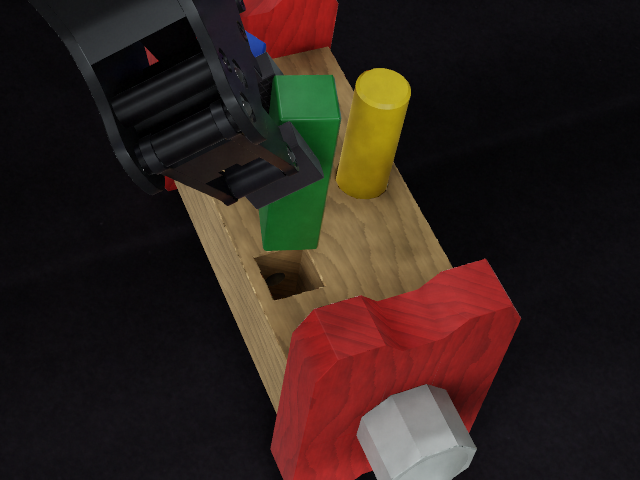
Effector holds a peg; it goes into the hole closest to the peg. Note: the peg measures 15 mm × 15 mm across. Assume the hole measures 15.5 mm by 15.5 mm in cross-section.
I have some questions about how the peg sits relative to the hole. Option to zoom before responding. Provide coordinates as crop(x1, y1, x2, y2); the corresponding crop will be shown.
crop(140, 120, 390, 370)
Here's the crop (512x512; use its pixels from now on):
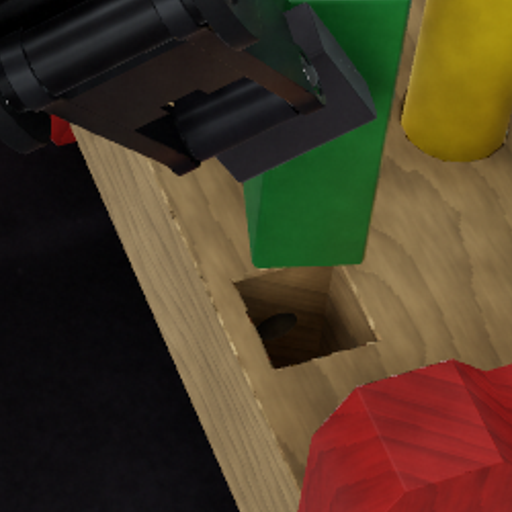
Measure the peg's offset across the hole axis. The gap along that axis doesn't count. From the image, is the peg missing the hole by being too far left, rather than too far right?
Yes
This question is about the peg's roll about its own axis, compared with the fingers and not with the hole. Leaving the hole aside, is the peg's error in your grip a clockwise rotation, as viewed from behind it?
Yes
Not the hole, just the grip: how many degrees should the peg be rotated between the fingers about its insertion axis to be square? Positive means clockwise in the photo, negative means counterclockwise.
-9°
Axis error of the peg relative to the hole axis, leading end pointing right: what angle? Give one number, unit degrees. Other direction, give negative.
+1
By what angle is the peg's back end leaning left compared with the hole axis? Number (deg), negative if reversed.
+1
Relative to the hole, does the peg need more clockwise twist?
No.
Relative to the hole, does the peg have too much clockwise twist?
Yes.
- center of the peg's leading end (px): [302, 224]
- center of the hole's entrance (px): [306, 309]
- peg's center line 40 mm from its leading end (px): [331, 28]
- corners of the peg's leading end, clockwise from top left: [241, 181], [352, 177], [365, 268], [251, 273]
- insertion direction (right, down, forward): [-0.12, 0.58, 0.80]
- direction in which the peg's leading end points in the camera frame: [-0.11, 0.58, 0.81]
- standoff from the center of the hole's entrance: 20.0 mm
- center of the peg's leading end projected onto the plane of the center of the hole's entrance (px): [288, 309]
